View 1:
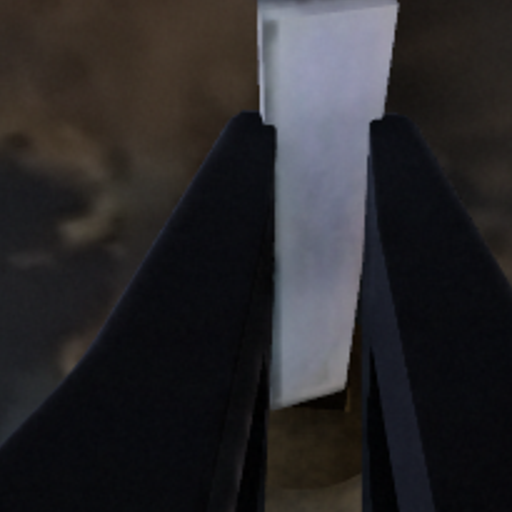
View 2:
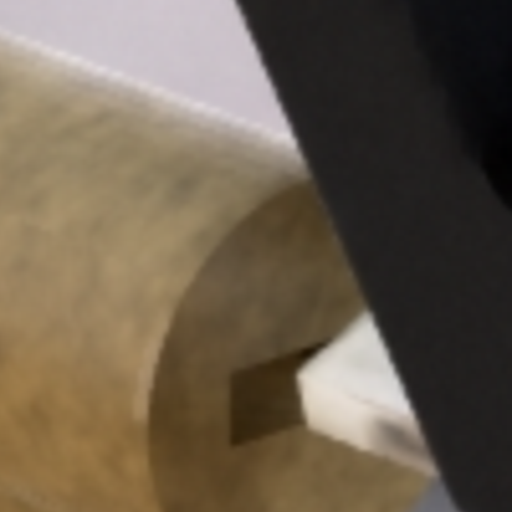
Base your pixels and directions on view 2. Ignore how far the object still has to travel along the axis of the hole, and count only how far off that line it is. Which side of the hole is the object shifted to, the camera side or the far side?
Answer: The camera side, 1.3 mm.
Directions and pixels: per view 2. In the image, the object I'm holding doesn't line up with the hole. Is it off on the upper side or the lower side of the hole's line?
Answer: upper
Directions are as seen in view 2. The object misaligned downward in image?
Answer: No
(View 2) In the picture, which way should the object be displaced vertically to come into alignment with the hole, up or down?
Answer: Down
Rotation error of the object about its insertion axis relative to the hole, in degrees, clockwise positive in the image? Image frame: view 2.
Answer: -11.9
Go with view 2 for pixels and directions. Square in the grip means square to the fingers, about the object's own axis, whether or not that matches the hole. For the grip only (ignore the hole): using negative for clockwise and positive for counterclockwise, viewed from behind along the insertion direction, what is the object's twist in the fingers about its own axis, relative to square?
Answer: 11.3°
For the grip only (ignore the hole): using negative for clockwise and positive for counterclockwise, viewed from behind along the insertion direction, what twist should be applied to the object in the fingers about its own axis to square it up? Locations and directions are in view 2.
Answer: -11.3°
